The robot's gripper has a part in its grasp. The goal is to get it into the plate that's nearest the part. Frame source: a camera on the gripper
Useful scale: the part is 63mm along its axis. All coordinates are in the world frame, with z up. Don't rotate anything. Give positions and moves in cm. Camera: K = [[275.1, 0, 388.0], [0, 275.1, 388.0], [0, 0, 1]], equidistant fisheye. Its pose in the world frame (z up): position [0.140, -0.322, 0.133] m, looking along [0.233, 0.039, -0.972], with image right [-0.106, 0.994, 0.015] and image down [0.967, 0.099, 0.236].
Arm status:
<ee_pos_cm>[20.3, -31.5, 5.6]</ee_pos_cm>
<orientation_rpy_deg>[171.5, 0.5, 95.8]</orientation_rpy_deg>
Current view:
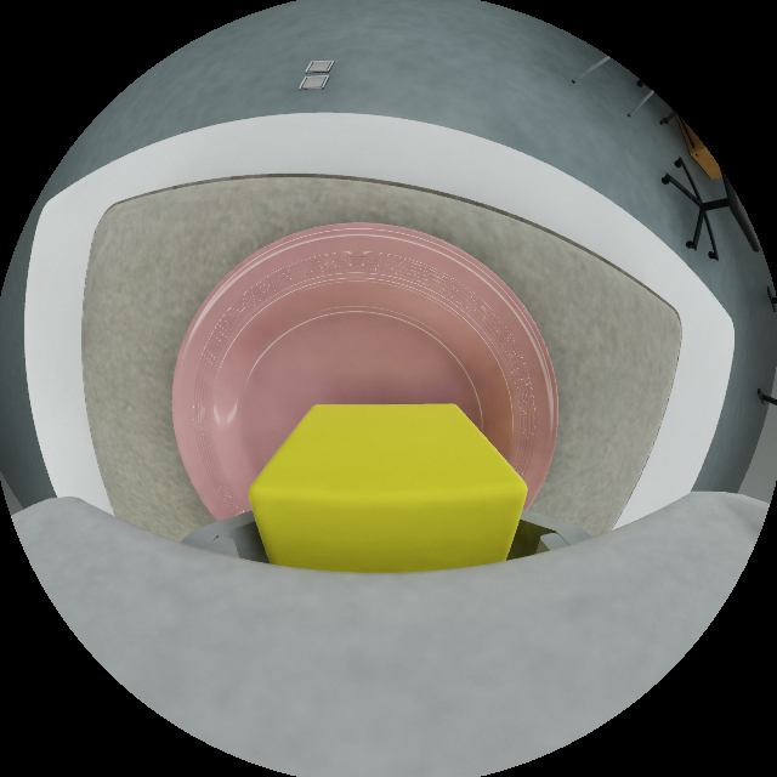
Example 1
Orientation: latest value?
[171.5, 0.5, 95.8]
